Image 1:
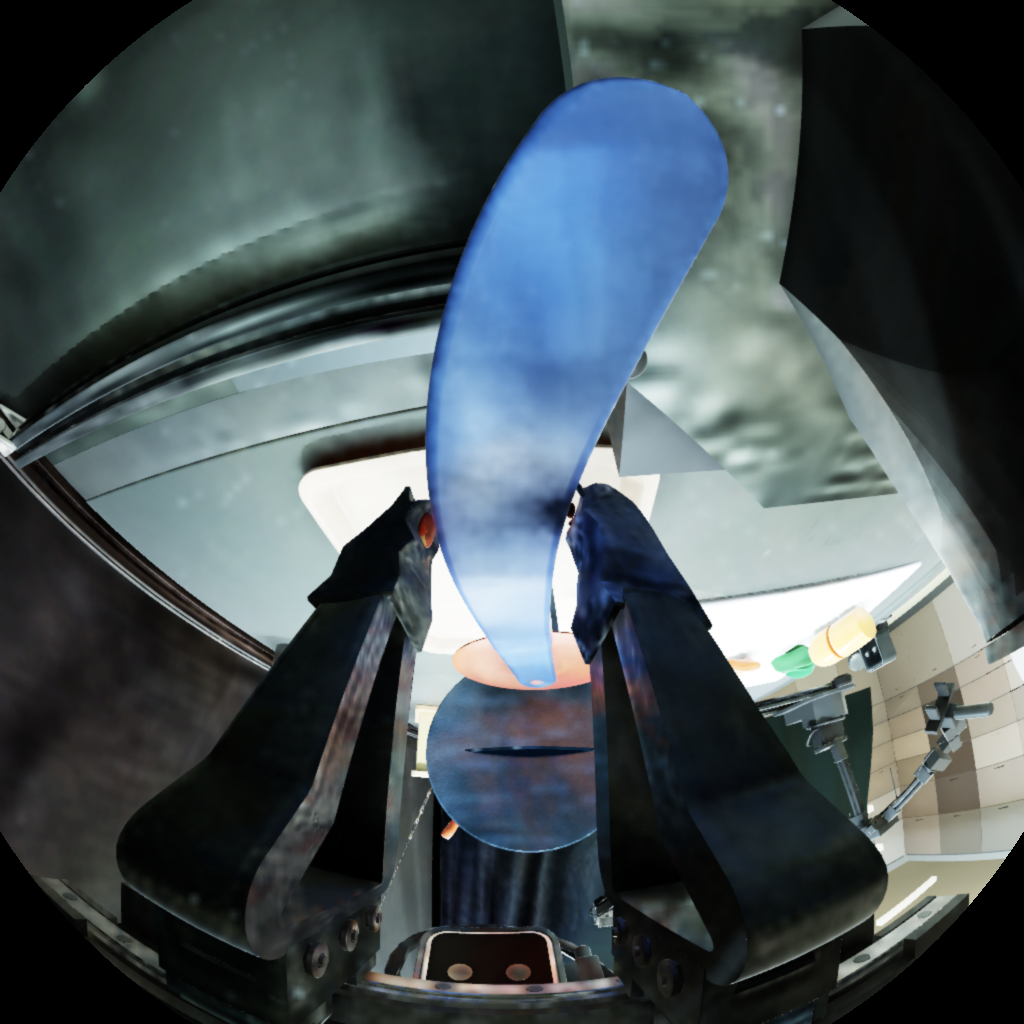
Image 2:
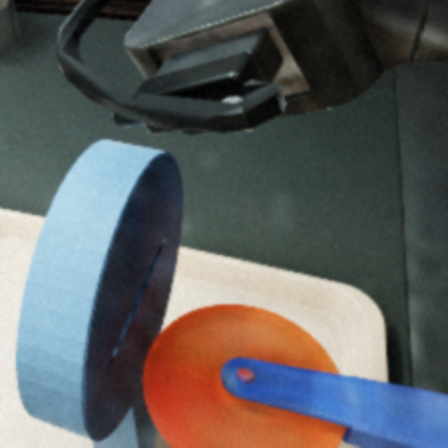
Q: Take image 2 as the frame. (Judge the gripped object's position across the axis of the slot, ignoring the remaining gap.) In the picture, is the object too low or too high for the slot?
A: It's too low in the picture.

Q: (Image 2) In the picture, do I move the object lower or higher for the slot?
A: Move it higher in the picture.

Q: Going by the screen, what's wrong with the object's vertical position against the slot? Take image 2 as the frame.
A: It's low

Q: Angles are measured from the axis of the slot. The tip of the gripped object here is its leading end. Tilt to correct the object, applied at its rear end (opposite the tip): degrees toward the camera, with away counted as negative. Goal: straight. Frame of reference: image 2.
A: 3°

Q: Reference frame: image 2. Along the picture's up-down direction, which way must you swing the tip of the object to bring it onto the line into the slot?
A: Downward

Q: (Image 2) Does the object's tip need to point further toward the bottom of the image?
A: Yes

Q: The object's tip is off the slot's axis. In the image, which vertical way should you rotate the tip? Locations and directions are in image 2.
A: Down

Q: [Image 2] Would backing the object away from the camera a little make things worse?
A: Yes

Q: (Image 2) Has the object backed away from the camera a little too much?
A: Yes
